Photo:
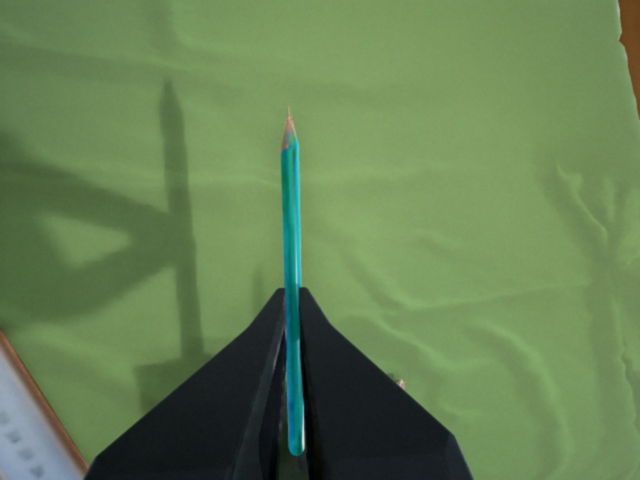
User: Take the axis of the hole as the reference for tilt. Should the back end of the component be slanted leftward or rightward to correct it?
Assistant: It should be slanted leftward.
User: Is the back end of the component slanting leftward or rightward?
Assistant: It slants rightward.
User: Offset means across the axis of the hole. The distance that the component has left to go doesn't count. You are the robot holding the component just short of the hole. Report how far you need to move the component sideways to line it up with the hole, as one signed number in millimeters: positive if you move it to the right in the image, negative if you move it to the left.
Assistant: +3 mm
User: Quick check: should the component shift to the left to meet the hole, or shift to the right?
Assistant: It should shift to the right.
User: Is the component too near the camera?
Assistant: No
